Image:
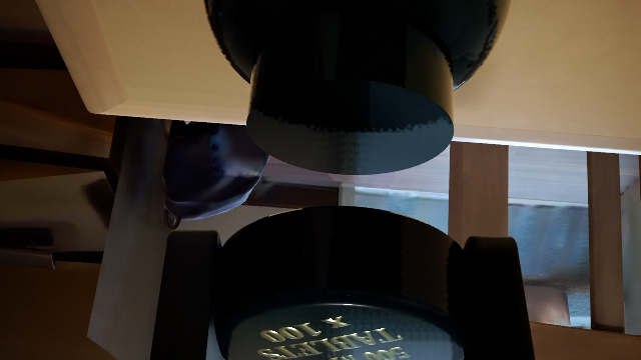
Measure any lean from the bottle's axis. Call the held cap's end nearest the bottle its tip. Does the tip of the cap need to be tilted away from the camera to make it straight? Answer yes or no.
no
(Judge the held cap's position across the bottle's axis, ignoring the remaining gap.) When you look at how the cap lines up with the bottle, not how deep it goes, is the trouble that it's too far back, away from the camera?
Yes
